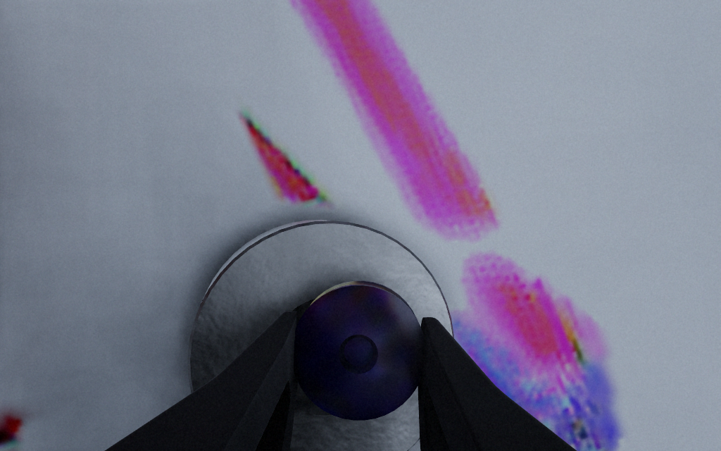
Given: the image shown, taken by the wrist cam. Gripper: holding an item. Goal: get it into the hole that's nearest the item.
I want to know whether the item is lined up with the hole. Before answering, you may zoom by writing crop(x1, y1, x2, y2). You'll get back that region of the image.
crop(140, 141, 450, 451)
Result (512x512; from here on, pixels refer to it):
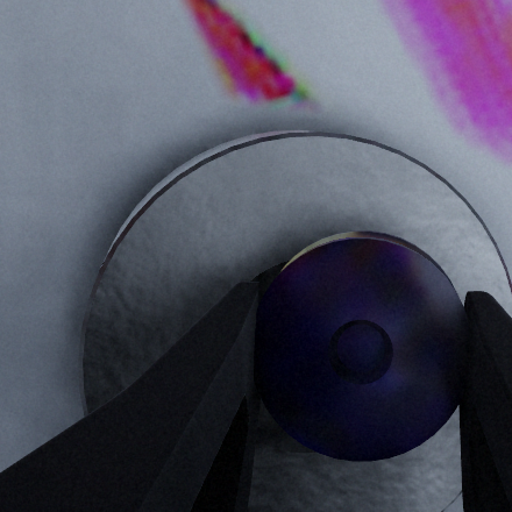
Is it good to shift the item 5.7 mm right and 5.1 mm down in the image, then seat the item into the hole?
No. That move goes the wrong way. Swing the item's back end 14° right, pivoting on its leading end. Move the item 5.7 mm left and 5.1 mm down in the image. Then slide it straight in.
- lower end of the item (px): [362, 331]
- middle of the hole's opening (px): [312, 355]
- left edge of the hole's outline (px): [212, 361]
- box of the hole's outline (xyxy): [212, 257, 406, 452]
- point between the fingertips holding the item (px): [362, 323]
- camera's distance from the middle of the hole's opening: 12.9 cm
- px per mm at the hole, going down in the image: 6.9
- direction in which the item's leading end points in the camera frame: [0.02, 0.00, 1.00]
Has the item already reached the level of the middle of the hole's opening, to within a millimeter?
no
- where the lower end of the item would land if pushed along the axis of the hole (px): [350, 318]
